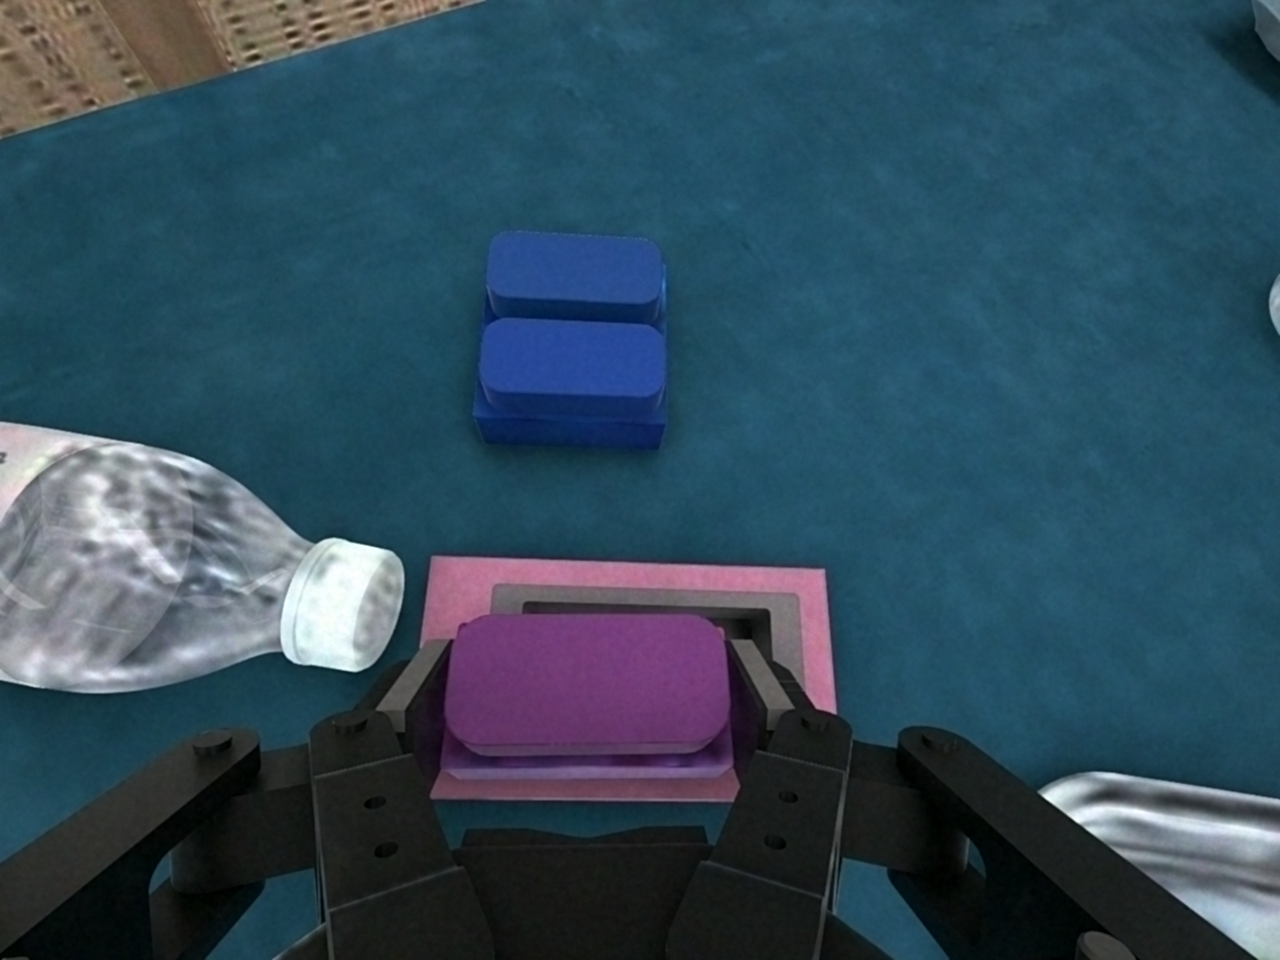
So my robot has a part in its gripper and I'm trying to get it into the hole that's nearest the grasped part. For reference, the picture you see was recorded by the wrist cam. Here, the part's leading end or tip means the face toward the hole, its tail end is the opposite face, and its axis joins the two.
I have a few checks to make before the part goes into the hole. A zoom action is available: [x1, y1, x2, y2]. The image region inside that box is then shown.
[210, 200, 970, 960]
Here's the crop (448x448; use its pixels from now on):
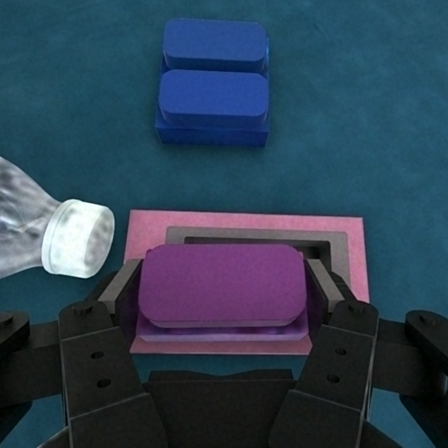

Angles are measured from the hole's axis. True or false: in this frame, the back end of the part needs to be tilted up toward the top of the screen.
False

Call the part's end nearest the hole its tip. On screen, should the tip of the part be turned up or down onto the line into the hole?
up

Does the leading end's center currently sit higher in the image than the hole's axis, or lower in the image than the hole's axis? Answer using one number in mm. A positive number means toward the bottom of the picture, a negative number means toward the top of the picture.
9.0

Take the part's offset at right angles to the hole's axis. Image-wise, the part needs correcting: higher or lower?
Higher

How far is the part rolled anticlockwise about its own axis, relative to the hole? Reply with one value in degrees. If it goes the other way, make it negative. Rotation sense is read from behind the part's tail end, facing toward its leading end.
0.6
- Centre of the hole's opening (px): (257, 279)
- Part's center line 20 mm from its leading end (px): (225, 290)
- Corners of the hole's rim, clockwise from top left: (184, 236), (330, 240), (334, 325), (177, 323)
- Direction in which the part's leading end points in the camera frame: [-0.07, 0.51, 0.86]
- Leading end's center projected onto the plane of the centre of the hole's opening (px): (225, 301)
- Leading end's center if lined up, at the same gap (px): (258, 279)
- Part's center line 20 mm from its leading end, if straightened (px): (225, 301)
